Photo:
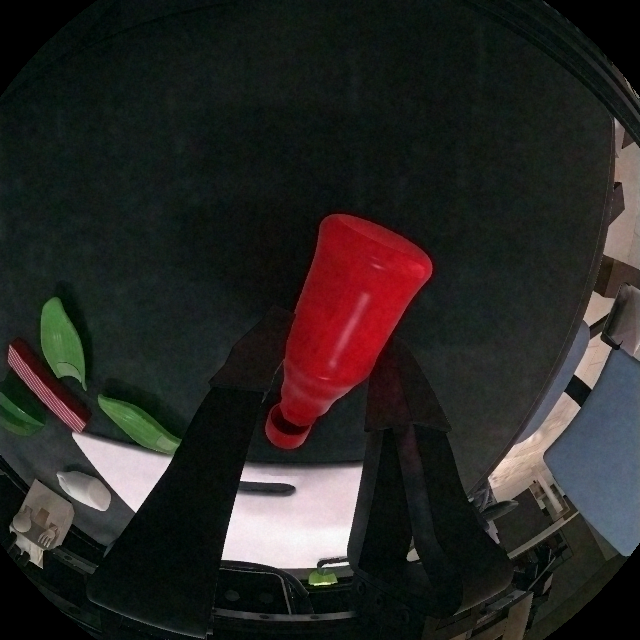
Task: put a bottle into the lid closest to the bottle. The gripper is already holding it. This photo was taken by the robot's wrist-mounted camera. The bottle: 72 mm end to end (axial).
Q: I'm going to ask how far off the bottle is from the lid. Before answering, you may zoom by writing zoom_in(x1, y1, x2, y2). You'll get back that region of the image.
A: zoom_in(240, 270, 440, 470)
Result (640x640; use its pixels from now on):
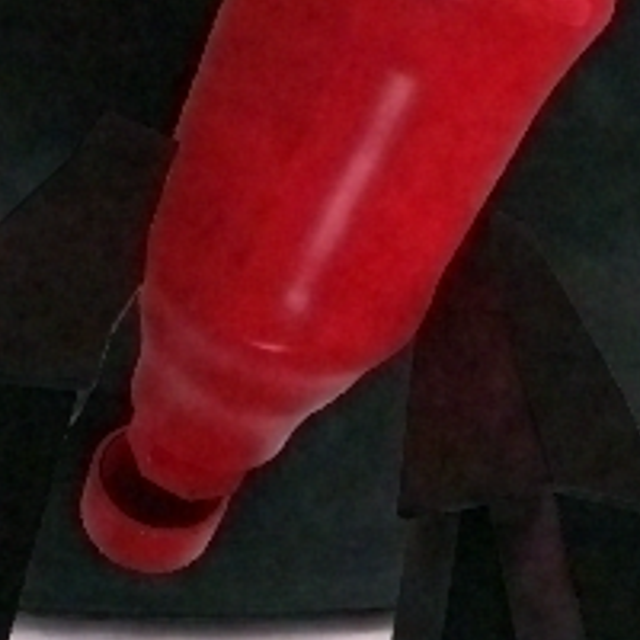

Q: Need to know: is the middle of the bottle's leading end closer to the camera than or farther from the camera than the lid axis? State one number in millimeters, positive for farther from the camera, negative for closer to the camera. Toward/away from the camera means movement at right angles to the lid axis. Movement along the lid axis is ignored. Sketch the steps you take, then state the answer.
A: Leading end at (189, 447), lid at (162, 475)
Gap along the axis ≈ 17.8 mm
Pushed straight in, it lands at (159, 521)
Its miss has a component of 44.2 px closer to the camera
Scale that way ≈ 5.71 px/mm
Offset = 44.2 / 5.71 = 7.7 mm
Answer: -7.7

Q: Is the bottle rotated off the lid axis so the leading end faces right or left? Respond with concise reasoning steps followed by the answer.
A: Leading end at (189, 447)
50 mm back along its center line: (353, 110)
If it were straight, that would be at (328, 100)
The difference has a component of 27.2 px right
At about 11.51 px/mm, that's 27.2 / 11.51 = 2.4 mm
Its rear end leans asin(2.4 / 50) = 3° that way, so its leading end points left
Answer: Left
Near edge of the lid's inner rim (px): (143, 521)
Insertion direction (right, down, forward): [-0.29, 0.80, 0.52]
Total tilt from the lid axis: 3°
